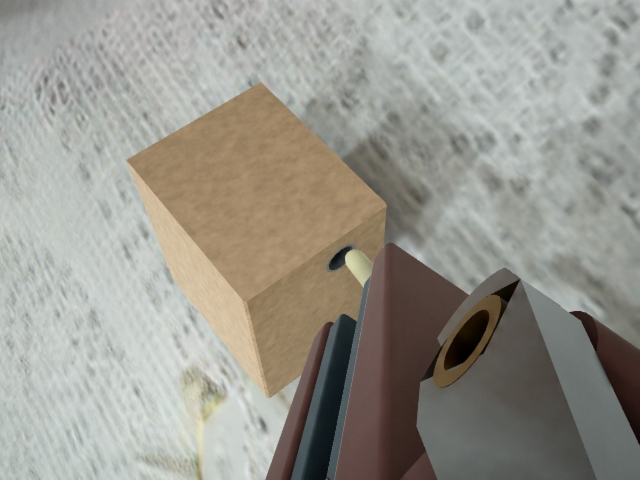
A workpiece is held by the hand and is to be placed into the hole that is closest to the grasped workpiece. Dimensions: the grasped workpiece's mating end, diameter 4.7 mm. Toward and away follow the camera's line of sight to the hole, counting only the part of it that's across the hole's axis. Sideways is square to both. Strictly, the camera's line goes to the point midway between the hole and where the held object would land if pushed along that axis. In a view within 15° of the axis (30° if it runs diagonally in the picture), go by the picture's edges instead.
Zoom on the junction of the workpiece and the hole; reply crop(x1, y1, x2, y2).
crop(280, 180, 400, 300)
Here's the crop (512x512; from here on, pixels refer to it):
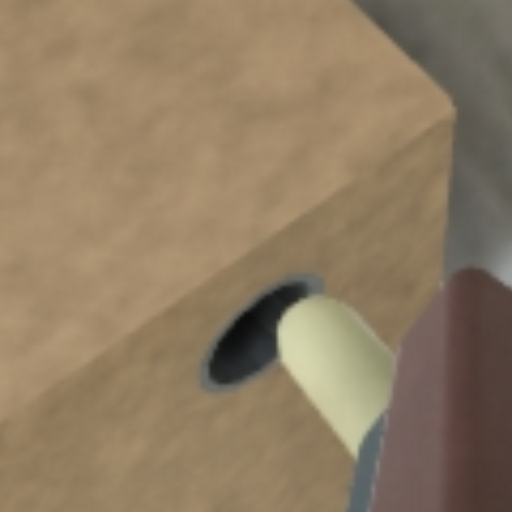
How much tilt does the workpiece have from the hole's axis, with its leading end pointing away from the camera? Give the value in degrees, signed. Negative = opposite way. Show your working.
Leading end at (301,318)
10 mm back along its center line: (447,488)
If it were straight, that would be at (465,490)
The difference has a component of 11.3 px closer to the camera
At about 8.66 px/mm, that's 11.3 / 8.66 = 1.3 mm
Its tail end leans asin(1.3 / 10) = 7° that way, so its leading end points farther from the camera
Final answer: 7
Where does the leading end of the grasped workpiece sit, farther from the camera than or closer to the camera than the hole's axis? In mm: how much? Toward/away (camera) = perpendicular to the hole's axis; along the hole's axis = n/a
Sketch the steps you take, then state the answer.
Leading end at (301,318), hole at (262,333)
Gap along the axis ≈ 3.8 mm
Pushed straight in, it lands at (242,255)
Its miss has a component of 70.5 px closer to the camera
Scale that way ≈ 9.91 px/mm
Offset = 70.5 / 9.91 = 7.1 mm
Final answer: 7.1 mm closer
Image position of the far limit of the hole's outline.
(281,353)
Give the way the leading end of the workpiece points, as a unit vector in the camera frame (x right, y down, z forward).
[-0.53, -0.64, 0.55]
